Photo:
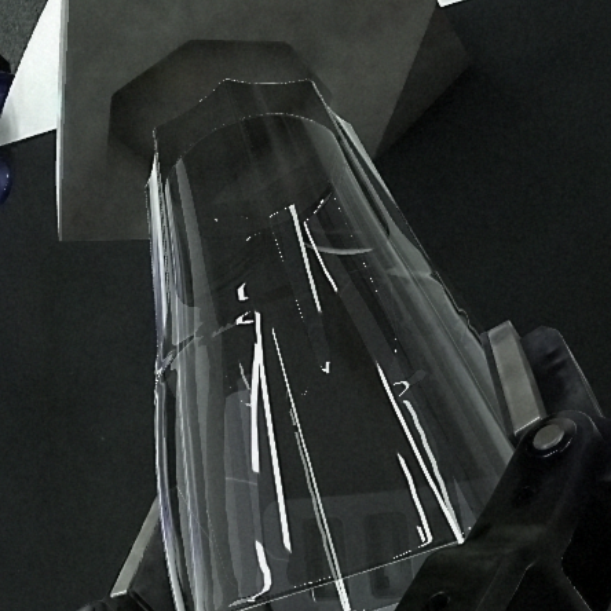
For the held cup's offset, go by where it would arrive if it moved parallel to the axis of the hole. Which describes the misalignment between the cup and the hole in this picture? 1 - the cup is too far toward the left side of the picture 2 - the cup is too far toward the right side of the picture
2

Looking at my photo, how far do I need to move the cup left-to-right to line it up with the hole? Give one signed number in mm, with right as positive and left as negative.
-5.7 mm

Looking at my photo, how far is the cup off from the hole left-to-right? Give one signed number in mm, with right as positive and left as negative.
+5.7 mm

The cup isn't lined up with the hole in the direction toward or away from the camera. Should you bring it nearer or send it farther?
Nearer

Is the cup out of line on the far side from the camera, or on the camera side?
On the far side from the camera, 6.8 mm.
